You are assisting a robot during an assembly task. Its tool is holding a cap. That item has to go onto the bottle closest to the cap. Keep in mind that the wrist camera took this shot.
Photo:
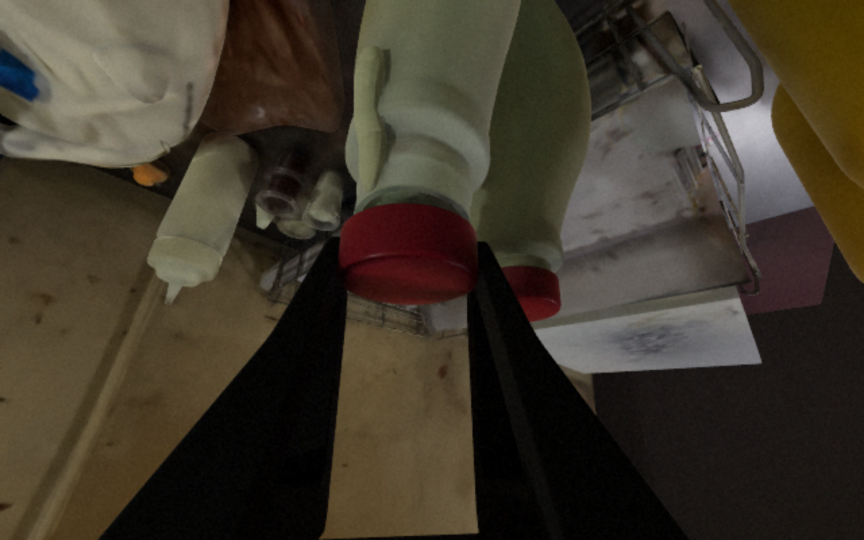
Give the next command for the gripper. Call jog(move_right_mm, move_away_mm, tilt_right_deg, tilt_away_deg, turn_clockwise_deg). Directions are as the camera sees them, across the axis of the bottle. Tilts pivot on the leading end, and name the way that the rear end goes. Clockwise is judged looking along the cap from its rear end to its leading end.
jog(-0.3, -1.8, -3, -3, 0)

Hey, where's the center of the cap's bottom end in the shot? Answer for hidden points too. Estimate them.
(409, 241)

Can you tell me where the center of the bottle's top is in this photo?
(410, 224)

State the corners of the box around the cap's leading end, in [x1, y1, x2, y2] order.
[341, 202, 476, 267]

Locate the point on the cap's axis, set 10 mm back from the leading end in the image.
(408, 273)

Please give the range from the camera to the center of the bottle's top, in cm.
9.6 cm

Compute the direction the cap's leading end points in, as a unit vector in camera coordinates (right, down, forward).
[0.00, -0.92, 0.39]

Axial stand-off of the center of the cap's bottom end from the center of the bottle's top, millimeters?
4.6 mm

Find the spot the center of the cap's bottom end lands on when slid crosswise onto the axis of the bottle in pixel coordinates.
(408, 237)

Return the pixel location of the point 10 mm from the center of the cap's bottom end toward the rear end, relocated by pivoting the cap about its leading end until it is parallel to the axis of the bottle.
(406, 272)

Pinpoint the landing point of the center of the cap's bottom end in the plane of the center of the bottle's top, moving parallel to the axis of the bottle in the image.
(410, 227)

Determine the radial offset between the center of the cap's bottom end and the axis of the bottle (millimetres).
1.8 mm
